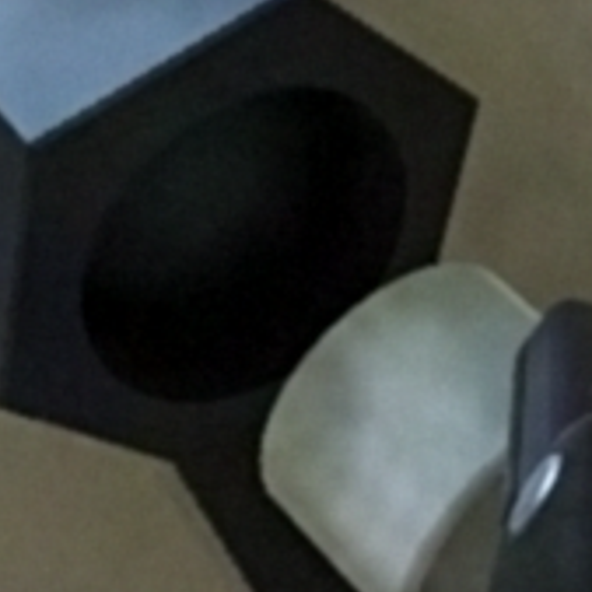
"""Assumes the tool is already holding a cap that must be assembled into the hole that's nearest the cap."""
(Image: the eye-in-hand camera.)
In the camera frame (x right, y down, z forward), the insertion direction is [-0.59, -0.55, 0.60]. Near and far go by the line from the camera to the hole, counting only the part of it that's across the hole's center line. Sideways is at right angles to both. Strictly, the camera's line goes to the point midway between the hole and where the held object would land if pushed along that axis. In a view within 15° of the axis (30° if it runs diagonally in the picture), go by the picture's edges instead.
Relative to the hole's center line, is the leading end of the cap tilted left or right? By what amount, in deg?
left, 1°

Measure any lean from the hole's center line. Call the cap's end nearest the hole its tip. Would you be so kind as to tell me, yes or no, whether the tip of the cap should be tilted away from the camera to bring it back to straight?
Yes

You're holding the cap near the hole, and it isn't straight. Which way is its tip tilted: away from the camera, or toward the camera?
toward

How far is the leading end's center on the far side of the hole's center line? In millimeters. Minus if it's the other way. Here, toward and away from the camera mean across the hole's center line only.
13.0

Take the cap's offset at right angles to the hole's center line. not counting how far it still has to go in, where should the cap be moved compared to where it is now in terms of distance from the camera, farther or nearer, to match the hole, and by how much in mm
nearer, 13.0 mm
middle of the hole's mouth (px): (252, 251)
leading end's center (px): (390, 391)
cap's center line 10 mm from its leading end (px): (466, 466)
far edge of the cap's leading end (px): (441, 444)
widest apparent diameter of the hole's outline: 372 px
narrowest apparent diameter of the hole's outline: 262 px
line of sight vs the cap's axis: 59°
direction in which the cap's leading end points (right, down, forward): [-0.64, -0.59, 0.48]
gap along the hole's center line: 9.9 mm
